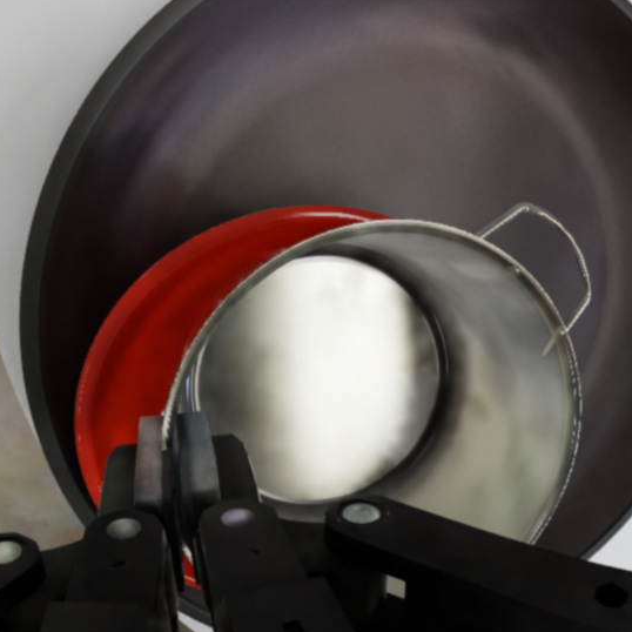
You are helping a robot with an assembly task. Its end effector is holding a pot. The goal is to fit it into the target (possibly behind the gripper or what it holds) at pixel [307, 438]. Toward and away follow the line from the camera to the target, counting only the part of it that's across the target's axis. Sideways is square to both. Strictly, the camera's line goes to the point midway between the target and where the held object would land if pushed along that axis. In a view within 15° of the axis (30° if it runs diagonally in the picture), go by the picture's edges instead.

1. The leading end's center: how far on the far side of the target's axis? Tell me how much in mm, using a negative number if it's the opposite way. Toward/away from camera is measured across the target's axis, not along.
-22.3
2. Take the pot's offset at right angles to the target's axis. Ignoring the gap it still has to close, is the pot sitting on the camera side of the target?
Yes
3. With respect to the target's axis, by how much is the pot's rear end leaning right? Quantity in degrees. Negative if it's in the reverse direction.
4
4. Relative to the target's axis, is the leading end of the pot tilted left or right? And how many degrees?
left, 4°
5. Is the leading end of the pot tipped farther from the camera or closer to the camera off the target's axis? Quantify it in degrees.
farther, 10°
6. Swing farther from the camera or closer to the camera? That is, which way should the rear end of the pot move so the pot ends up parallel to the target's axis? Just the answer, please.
farther
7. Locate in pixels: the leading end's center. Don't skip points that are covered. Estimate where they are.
[323, 385]
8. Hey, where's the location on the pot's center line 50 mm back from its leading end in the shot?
[370, 430]
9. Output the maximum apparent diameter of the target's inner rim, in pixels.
421 px
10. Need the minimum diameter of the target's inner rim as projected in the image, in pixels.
362 px
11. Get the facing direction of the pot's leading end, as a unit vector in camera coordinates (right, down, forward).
[-0.04, 0.00, 1.00]
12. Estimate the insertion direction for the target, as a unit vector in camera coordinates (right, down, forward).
[-0.05, -0.18, 0.98]
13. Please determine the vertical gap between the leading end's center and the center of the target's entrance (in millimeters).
11.7 mm
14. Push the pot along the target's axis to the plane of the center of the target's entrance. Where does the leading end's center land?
[315, 372]
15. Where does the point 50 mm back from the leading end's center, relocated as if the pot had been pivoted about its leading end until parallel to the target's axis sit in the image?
[368, 467]
